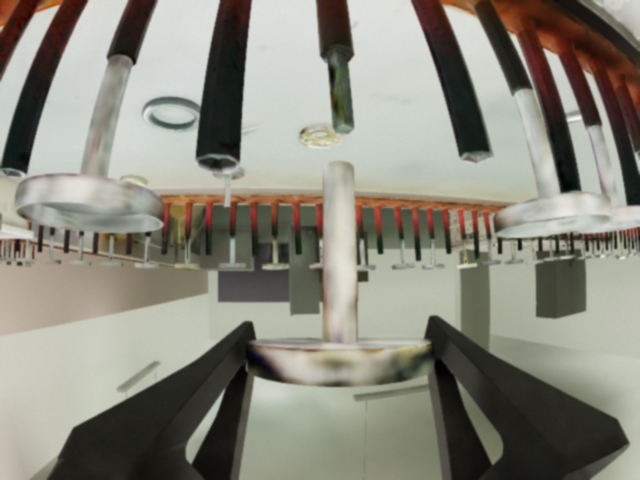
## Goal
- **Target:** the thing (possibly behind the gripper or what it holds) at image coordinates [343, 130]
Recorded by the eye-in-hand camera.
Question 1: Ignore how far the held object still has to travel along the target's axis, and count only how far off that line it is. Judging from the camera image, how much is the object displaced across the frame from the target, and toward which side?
3 mm toward the left
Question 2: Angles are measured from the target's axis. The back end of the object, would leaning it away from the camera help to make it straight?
Yes
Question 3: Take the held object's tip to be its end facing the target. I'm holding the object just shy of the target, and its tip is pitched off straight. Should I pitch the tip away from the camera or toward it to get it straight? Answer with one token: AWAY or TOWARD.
TOWARD
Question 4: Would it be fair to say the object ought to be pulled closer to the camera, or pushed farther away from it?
pulled
